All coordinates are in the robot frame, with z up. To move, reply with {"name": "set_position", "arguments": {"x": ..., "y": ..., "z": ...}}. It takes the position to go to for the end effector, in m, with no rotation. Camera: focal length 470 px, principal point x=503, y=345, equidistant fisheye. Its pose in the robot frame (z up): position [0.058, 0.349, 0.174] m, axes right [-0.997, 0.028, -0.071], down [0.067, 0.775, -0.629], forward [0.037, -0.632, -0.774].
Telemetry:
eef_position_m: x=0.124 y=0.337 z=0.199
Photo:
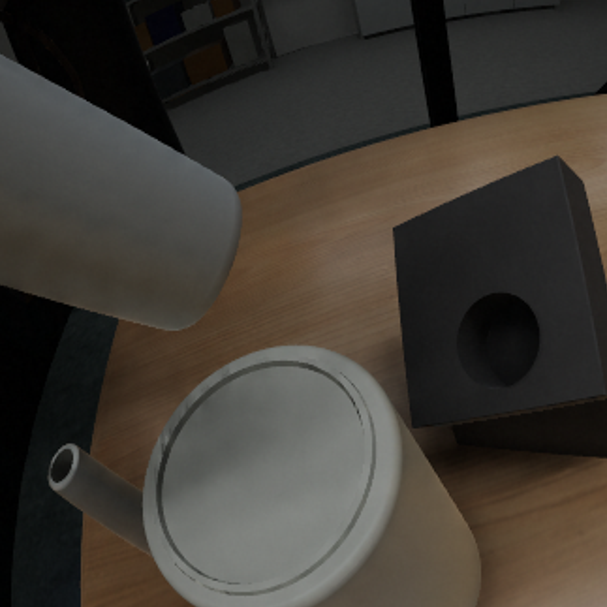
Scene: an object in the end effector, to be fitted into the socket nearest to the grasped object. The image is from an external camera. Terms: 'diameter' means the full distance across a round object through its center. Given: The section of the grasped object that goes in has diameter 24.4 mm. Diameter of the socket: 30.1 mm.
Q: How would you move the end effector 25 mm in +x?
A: {"name": "set_position", "arguments": {"x": 0.149, "y": 0.337, "z": 0.199}}
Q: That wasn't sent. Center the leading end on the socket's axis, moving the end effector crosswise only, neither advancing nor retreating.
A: {"name": "set_position", "arguments": {"x": 0.129, "y": 0.338, "z": 0.195}}
